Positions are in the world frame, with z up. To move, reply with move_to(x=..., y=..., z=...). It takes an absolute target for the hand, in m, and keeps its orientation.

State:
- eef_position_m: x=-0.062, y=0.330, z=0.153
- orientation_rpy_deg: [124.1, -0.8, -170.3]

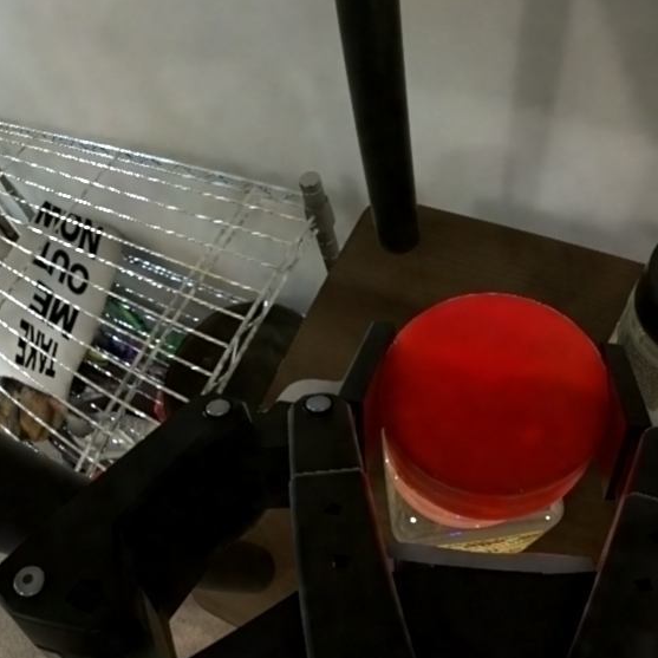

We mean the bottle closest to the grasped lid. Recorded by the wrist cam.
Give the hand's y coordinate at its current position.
0.330 m

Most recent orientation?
[124.1, -0.8, -170.3]
